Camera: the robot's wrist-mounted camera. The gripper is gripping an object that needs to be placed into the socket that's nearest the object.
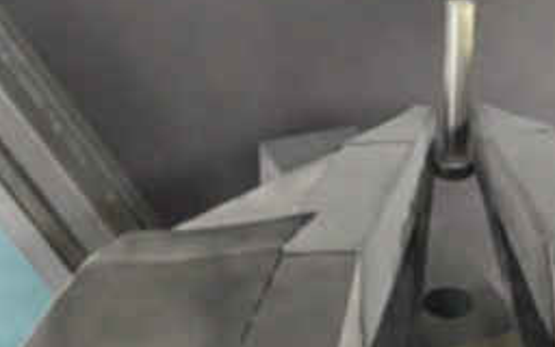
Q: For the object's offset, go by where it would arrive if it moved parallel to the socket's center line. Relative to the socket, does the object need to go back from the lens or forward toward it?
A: Forward toward the lens, 5 mm.

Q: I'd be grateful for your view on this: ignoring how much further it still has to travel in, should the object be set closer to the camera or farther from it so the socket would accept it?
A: closer
